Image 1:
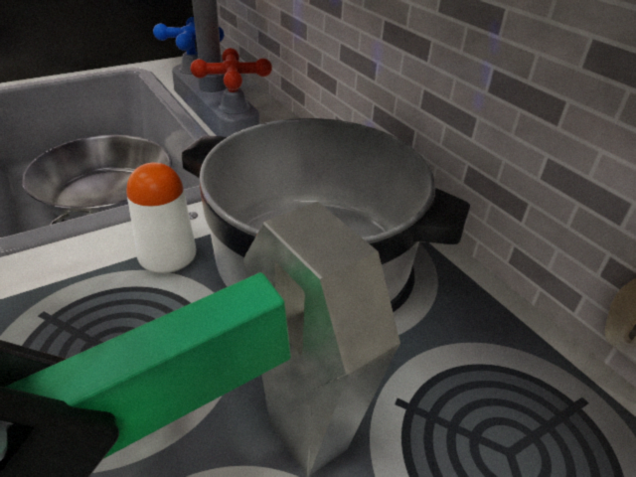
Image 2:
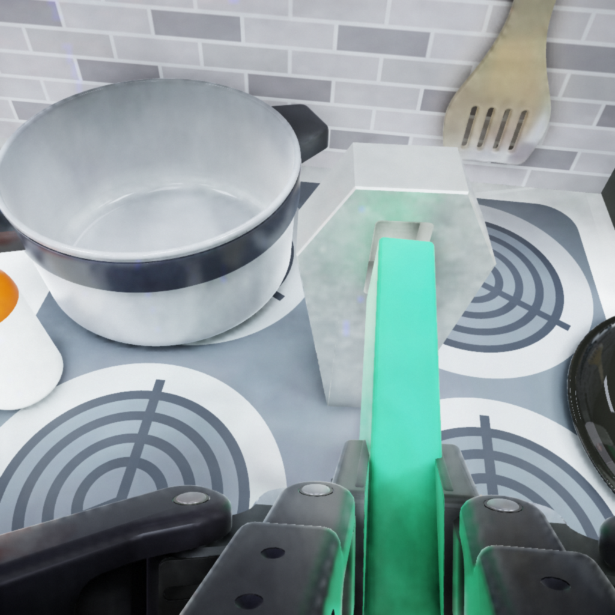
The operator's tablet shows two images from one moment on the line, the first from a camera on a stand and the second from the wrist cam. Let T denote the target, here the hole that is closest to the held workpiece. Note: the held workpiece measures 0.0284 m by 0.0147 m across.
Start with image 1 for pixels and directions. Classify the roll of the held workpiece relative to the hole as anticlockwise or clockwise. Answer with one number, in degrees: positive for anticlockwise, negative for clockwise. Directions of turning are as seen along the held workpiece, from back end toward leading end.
0
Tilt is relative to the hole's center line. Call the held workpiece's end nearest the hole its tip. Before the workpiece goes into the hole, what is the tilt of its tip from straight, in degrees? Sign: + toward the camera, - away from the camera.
+7°
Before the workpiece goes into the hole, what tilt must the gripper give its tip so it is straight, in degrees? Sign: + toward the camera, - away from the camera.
-7°
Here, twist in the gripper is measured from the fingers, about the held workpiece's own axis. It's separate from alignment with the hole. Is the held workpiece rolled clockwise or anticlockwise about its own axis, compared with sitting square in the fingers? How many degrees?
clockwise, 9°
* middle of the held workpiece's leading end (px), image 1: [277, 315]
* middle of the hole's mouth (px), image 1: [288, 310]
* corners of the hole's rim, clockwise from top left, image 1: [274, 260], [304, 291], [302, 357], [275, 325]
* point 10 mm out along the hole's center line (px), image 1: [261, 323]
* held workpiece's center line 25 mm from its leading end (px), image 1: [201, 353]
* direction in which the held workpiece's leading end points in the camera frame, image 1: [0.85, -0.37, 0.37]
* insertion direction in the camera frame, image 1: [0.81, -0.34, 0.48]
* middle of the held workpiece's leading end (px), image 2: [398, 271]
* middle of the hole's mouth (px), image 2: [396, 260]
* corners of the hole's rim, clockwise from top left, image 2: [375, 220], [434, 222], [414, 296], [363, 293]
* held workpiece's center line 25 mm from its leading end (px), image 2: [397, 346]
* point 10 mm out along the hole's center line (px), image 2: [399, 286]
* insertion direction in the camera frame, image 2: [0.03, -0.76, 0.65]
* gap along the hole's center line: 4.1 mm
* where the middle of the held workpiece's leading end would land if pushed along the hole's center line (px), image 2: [397, 260]
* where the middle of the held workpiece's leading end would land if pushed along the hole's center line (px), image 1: [289, 310]
